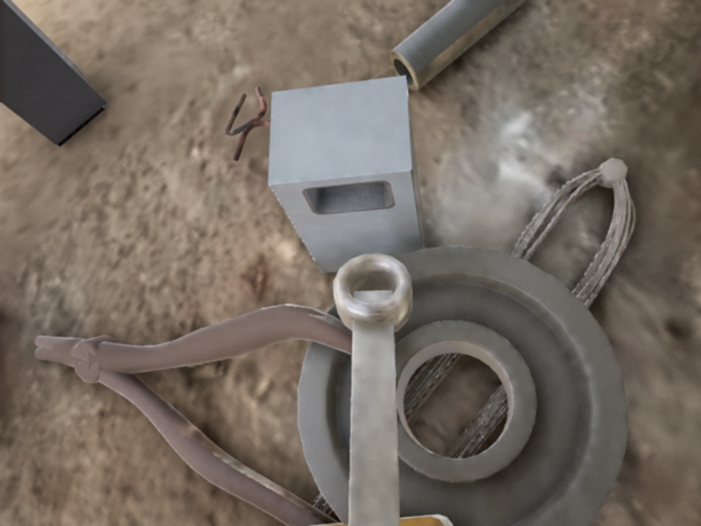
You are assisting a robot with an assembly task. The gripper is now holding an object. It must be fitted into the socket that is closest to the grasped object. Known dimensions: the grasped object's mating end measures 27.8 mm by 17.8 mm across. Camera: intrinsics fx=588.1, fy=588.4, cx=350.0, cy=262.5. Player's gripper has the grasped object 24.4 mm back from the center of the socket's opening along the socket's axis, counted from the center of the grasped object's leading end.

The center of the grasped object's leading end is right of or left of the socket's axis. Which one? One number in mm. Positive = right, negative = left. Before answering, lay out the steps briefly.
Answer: Leading end at (372, 264), socket at (349, 198)
Gap along the axis ≈ 24.4 mm
Pushed straight in, it lands at (370, 206)
Its miss has a component of 20.8 px right
Scale that way ≈ 2.59 px/mm
Offset = 20.8 / 2.59 = 8.0 mm
=> 8.0

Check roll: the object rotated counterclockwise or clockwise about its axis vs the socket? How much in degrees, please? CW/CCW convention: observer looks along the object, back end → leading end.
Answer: clockwise, 5°

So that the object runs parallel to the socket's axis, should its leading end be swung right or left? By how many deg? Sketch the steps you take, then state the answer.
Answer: Leading end at (372, 264)
50 mm back along its center line: (375, 386)
If it were straight, that would be at (377, 399)
The difference has a component of 1.7 px left
At about 3.01 px/mm, that's 1.7 / 3.01 = 0.6 mm
Its back end leans asin(0.6 / 50) = 1° that way, so its leading end points right
=> left, 1°

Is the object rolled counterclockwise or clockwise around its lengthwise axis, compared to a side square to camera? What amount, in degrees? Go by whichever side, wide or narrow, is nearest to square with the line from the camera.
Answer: counterclockwise, 2°

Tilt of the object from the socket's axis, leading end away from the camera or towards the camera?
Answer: away

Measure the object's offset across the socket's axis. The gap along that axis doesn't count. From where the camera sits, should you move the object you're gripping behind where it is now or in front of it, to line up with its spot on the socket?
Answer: In front
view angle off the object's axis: 51°
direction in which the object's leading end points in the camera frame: [0.00, -0.78, 0.63]
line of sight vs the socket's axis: 62°
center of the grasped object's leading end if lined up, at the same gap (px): (350, 258)
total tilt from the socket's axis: 17°
